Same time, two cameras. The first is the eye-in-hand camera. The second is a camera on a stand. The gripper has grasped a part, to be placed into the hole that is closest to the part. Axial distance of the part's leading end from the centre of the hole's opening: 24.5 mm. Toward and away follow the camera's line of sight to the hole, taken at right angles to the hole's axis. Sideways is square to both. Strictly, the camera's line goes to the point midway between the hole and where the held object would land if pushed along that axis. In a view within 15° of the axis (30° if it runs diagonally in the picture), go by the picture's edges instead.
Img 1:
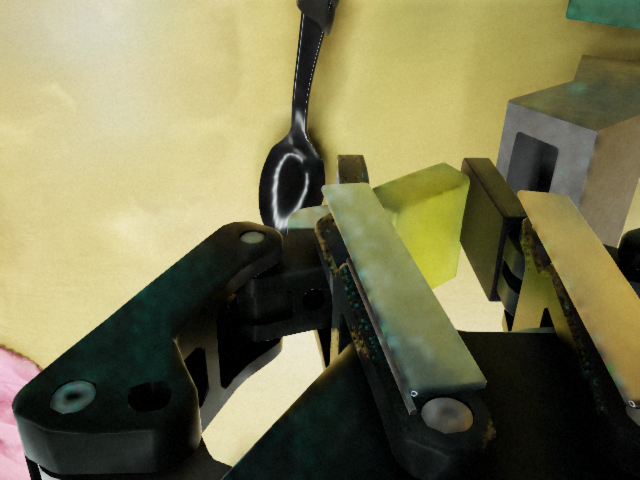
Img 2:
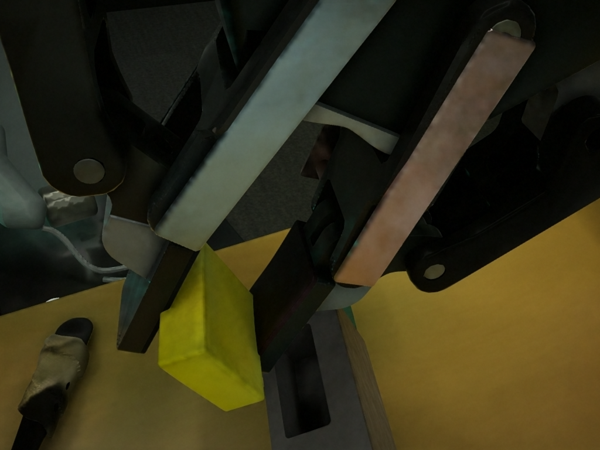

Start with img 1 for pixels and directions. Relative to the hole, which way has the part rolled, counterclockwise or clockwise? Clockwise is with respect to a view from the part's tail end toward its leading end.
Clockwise

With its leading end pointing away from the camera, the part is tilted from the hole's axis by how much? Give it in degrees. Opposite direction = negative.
-1

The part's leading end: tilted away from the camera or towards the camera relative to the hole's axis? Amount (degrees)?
Towards, 1 degree

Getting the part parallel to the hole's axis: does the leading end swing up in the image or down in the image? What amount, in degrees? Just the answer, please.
Down, 2 degrees

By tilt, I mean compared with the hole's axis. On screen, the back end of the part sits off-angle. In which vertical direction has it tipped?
Down

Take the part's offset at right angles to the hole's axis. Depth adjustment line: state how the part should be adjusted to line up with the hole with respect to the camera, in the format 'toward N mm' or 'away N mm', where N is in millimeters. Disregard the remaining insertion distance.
toward 6 mm

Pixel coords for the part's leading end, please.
(450, 219)

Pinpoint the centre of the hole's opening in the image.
(524, 195)

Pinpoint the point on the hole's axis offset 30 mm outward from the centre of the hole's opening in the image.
(455, 226)

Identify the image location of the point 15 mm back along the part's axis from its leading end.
(412, 238)

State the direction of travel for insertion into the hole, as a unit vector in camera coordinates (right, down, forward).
[0.78, -0.31, 0.54]

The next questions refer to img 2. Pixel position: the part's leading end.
(241, 352)

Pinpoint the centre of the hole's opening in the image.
(298, 376)

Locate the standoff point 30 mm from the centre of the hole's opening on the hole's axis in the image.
(251, 325)

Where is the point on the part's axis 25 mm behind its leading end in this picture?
(191, 304)

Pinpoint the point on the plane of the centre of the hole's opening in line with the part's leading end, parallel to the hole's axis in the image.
(281, 392)

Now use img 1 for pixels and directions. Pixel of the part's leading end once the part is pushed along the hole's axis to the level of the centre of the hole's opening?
(506, 196)
